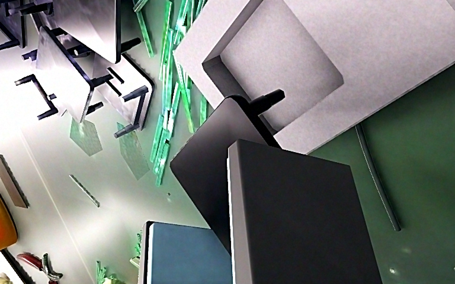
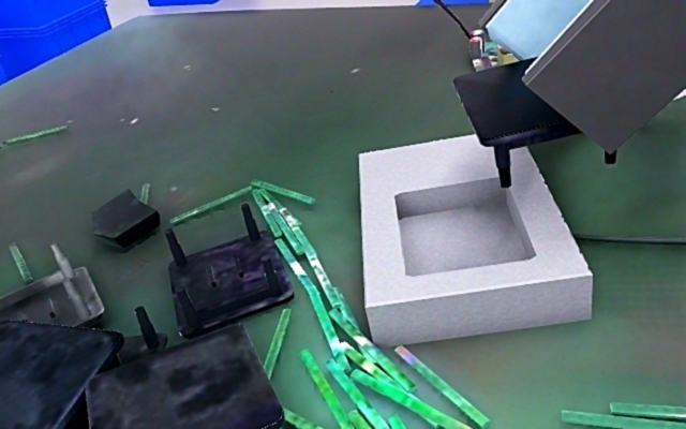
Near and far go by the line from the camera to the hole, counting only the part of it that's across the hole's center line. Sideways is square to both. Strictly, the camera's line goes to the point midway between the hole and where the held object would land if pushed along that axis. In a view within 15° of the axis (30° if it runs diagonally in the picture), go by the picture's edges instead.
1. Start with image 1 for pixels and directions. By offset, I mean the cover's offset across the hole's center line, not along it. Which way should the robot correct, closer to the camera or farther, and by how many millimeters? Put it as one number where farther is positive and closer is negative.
+3.4 mm
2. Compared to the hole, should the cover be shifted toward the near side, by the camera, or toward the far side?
Toward the far side, 3.4 mm.
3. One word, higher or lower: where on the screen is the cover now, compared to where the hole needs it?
lower
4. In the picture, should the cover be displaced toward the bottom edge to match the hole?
No
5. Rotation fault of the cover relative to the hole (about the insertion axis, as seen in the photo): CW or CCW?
CCW
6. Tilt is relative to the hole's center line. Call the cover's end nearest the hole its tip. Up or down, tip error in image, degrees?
Down 3°
